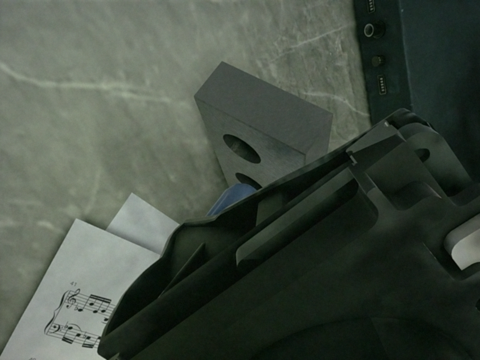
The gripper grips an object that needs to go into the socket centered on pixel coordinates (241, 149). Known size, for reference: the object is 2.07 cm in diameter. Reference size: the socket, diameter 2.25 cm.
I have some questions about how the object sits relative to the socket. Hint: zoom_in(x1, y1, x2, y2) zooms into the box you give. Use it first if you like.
zoom_in(210, 90, 350, 230)
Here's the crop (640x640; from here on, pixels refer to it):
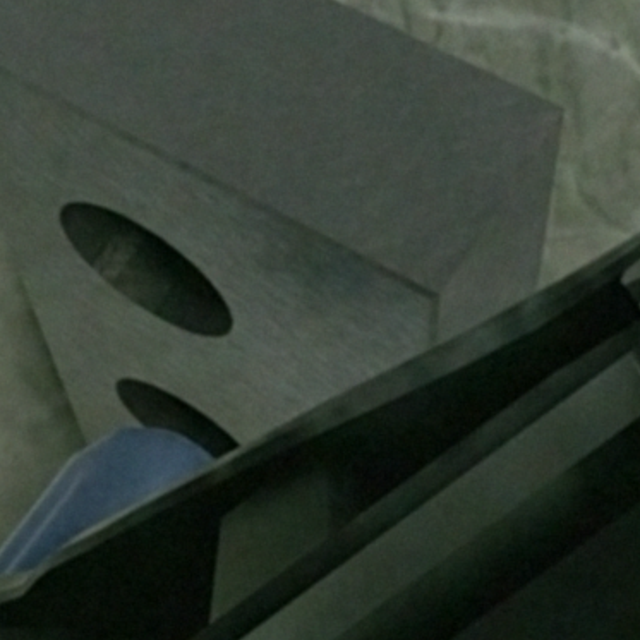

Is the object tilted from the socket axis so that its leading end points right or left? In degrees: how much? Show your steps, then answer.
Leading end at (193, 461)
10 mm back along its center line: (138, 535)
If it were straight, that would be at (140, 537)
The difference has a component of 3.4 px left
At about 9.68 px/mm, that's 3.4 / 9.68 = 0.4 mm
Its rear end leans asin(0.4 / 10) = 2° that way, so its leading end points right
Answer: Right, 2 degrees

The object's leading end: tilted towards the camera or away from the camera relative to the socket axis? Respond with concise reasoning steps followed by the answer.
Leading end at (193, 461)
10 mm back along its center line: (138, 535)
If it were straight, that would be at (140, 537)
The difference has a component of 0.7 px towards the camera
At about 2.11 px/mm, that's 0.7 / 2.11 = 0.3 mm
Its rear end leans asin(0.3 / 10) = 2° that way, so its leading end points away from the camera
Answer: Away
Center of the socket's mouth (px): (145, 271)
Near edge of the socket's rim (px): (162, 239)
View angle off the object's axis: 73 degrees
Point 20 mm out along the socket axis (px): (39, 417)
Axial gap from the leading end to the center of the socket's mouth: 14.6 mm
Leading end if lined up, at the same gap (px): (68, 376)
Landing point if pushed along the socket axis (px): (268, 353)
